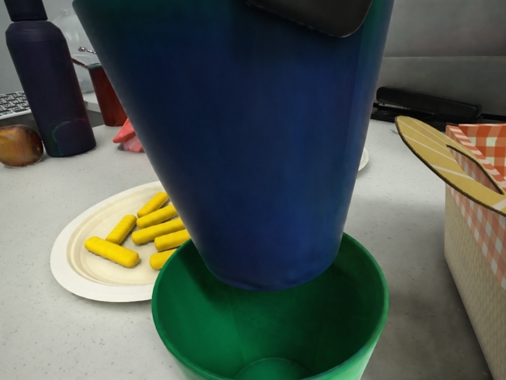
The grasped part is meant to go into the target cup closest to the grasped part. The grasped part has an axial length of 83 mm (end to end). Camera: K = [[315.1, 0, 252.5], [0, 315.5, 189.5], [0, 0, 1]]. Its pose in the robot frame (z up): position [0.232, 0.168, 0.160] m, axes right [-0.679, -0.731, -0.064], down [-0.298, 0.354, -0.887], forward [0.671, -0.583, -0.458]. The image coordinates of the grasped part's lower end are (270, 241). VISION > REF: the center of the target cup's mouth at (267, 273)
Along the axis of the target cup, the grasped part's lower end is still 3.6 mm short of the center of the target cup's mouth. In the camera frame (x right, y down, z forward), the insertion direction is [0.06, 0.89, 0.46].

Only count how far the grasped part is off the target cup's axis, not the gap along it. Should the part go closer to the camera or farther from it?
Closer
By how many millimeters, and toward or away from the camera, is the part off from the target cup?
13.6 mm away from the camera.
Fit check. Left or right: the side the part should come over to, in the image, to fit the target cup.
Left
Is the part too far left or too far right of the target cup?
right
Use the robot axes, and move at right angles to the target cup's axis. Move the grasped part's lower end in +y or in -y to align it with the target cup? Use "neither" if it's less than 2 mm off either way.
+y
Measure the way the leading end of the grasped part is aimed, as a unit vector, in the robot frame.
[-0.04, -0.06, -1.00]
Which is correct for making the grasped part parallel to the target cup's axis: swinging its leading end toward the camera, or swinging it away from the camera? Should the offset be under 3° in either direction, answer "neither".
neither
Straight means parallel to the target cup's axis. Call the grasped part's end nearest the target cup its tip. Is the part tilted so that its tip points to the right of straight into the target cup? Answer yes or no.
yes
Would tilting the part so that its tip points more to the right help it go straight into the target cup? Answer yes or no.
no
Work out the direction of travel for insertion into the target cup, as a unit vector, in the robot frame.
[0.00, 0.00, -1.00]
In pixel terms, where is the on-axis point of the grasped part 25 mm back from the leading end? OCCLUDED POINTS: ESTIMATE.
(262, 183)
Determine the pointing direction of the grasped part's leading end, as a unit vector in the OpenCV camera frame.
[0.13, 0.87, 0.47]
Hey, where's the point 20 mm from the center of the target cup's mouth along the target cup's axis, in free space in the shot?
(264, 225)
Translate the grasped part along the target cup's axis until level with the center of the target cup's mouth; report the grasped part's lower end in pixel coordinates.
(270, 248)
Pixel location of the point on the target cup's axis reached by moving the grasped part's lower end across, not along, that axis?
(266, 265)
